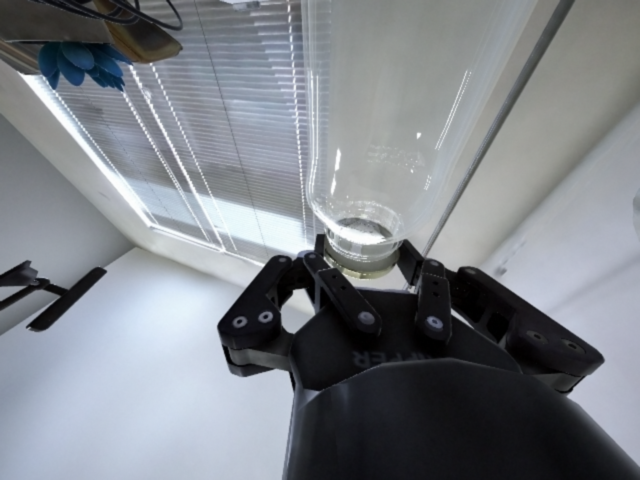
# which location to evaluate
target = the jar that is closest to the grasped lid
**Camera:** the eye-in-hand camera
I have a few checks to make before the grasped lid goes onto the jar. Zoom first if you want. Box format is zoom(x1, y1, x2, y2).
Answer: zoom(300, 170, 450, 320)
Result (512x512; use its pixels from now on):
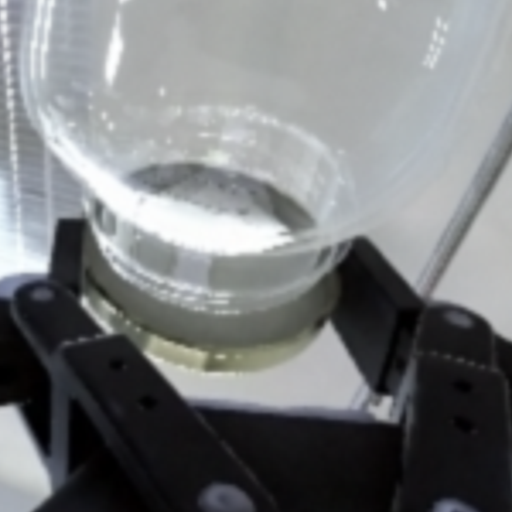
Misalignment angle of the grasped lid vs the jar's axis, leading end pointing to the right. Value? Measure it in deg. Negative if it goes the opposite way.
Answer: 4.2
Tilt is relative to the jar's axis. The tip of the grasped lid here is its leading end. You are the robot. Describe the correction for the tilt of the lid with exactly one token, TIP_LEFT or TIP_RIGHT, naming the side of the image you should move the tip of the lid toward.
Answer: TIP_LEFT
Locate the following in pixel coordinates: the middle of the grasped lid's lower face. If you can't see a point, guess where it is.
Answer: [208, 242]
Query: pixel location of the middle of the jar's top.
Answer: [209, 224]
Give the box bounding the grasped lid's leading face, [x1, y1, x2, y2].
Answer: [77, 161, 342, 352]
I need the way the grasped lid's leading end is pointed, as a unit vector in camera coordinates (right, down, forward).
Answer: [0.07, -0.70, -0.71]
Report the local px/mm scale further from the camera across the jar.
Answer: 2.7
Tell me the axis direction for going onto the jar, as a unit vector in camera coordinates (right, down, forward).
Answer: [-0.01, -0.72, -0.70]
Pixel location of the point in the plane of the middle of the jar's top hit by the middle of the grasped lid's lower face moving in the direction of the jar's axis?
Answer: [212, 225]
